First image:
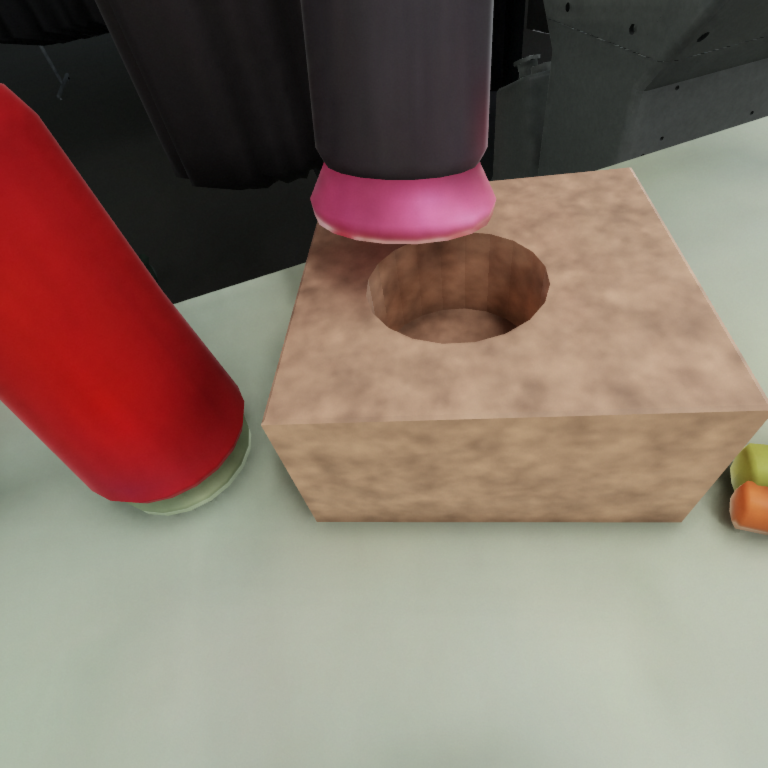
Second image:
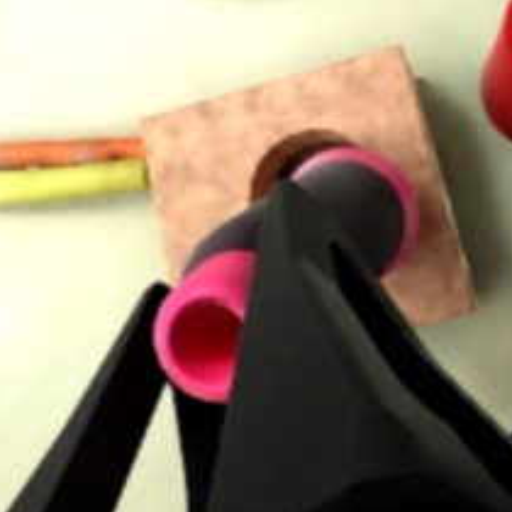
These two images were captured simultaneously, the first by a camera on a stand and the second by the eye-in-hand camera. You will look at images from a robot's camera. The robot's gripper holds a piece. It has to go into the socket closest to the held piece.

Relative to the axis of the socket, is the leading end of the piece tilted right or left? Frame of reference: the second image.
right

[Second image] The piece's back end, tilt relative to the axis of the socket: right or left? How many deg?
left, 3°

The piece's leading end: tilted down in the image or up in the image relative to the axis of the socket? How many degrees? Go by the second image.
up, 12°

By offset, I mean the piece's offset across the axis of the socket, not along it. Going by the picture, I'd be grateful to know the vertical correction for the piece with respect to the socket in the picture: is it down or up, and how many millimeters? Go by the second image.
Up, 7.0 mm

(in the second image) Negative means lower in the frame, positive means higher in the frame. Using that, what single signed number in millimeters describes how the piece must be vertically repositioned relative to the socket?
+7.0 mm

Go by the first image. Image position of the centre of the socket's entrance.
[455, 281]

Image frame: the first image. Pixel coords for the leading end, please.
[402, 210]

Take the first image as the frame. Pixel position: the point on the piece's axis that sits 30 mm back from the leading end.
[404, 50]

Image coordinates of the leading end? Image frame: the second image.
[350, 214]

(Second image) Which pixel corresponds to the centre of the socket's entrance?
[314, 193]

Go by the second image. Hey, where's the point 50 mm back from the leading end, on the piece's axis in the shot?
[305, 252]

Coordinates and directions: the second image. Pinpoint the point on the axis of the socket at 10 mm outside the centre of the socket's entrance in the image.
[307, 191]

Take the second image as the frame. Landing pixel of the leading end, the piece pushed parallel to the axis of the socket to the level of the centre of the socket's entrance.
[357, 216]

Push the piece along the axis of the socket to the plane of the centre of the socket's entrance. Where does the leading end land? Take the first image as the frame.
[408, 259]
